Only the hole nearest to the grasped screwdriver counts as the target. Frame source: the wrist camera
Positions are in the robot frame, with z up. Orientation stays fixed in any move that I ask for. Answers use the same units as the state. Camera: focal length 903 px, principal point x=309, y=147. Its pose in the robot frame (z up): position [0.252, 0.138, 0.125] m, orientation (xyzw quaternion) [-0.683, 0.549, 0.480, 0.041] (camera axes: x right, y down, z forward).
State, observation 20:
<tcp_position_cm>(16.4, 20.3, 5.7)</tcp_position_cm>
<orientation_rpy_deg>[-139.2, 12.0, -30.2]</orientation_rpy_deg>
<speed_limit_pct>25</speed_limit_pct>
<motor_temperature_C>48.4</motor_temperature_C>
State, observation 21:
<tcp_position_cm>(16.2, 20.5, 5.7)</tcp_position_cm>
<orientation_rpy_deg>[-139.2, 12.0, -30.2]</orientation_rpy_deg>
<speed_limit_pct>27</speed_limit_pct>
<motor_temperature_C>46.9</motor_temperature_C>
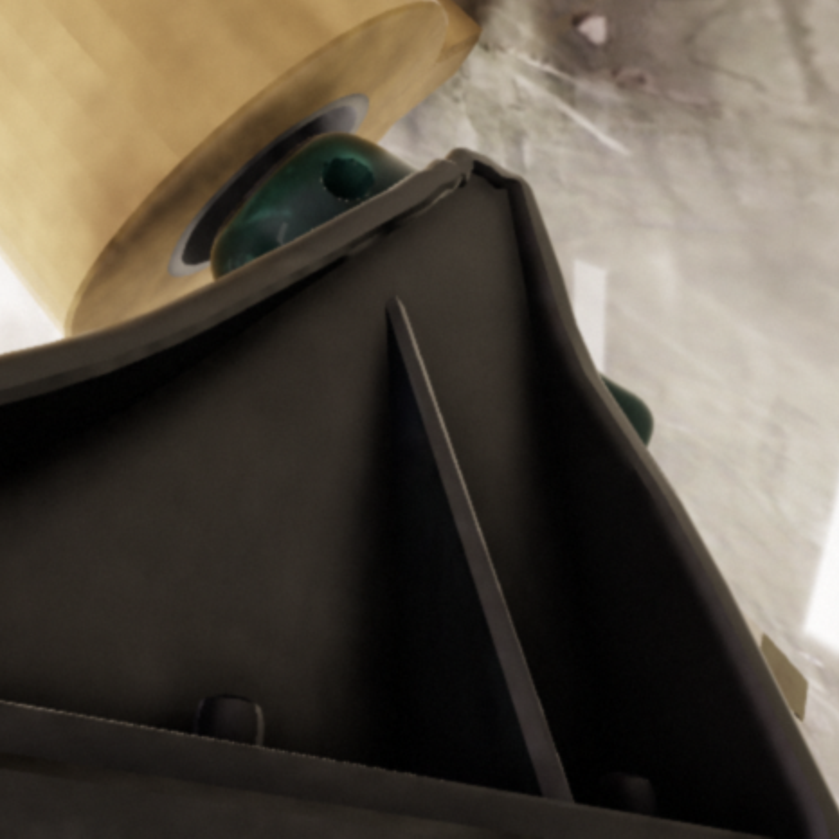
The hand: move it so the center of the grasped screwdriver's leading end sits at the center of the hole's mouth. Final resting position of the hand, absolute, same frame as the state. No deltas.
(15.1, 21.4, 4.8)
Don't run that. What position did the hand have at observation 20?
(16.4, 20.3, 5.7)
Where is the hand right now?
(16.2, 20.5, 5.7)
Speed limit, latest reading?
27%
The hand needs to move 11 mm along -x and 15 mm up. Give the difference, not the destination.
(-1.1, 0.0, 1.5)
